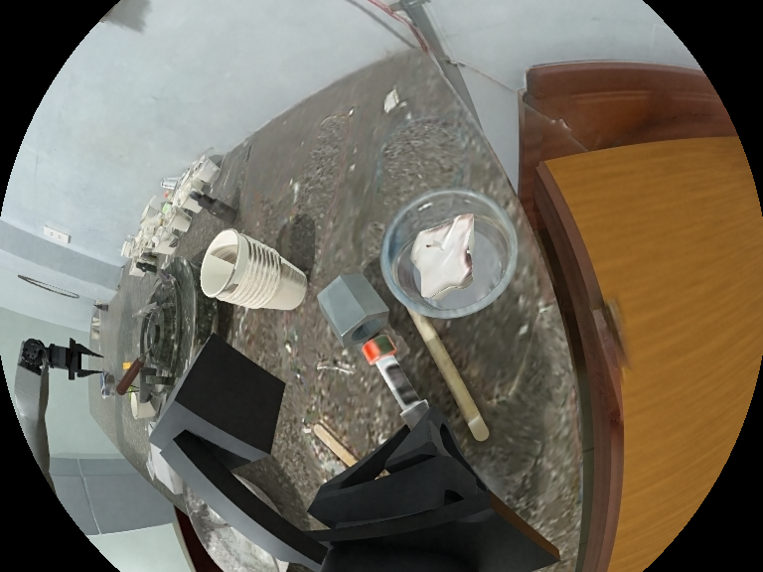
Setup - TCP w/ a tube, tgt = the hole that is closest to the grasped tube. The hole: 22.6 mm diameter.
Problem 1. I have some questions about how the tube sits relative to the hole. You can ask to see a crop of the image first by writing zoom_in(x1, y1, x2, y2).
zoom_in(300, 280, 470, 450)
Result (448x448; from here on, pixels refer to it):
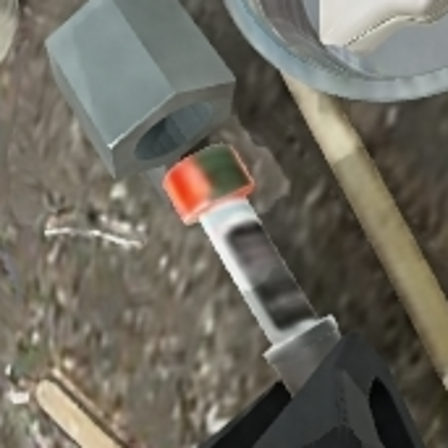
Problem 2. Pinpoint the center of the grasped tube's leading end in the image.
(195, 161)
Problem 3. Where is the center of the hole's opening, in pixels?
(174, 131)
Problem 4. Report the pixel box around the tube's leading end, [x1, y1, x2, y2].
[160, 140, 230, 182]
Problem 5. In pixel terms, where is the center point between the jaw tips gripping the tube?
(331, 374)
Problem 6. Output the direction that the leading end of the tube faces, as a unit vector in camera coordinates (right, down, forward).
[-0.49, -0.78, 0.39]
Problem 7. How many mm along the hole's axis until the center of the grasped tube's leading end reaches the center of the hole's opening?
6.9 mm
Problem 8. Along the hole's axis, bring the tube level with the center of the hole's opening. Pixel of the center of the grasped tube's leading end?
(181, 140)
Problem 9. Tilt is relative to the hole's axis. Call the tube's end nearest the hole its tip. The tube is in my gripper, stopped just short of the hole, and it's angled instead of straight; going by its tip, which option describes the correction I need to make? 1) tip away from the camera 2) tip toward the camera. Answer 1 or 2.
1
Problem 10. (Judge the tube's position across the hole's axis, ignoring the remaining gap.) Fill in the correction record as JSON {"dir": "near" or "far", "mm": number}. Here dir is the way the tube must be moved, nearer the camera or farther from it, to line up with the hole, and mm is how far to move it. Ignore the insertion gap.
{"dir": "near", "mm": 8.0}
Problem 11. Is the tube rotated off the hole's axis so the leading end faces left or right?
right
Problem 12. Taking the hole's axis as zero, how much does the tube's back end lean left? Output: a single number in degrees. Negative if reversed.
4
